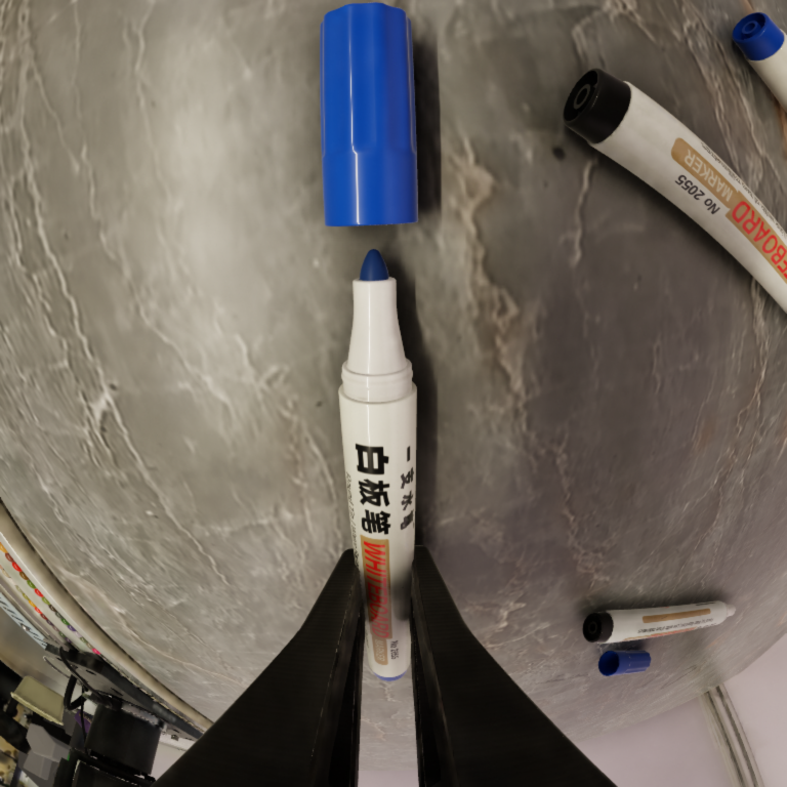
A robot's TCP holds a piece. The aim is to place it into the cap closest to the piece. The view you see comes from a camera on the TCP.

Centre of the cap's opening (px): (371, 222)

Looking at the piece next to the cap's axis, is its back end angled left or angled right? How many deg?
0.8° left

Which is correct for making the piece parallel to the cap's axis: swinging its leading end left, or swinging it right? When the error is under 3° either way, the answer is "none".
none
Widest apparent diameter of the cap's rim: 81 px
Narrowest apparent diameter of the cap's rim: 4 px
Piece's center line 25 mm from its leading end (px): (377, 394)

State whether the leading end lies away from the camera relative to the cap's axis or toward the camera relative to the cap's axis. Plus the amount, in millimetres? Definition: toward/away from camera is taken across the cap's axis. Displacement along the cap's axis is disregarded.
Hard to tell from this view: probably between 3.0 mm toward and 12.0 mm away. I'd look again from closer, or from another side.
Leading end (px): (373, 248)

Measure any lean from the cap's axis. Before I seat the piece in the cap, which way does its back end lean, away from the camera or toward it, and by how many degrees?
Toward the camera, by 3.6 degrees.

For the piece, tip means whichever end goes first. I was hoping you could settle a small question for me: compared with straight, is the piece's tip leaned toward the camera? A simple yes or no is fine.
No
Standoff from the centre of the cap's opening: 4.3 mm
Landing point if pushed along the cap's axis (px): (372, 222)
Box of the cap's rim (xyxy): [331, 220, 411, 226]
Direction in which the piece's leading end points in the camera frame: [-0.01, -0.91, -0.41]
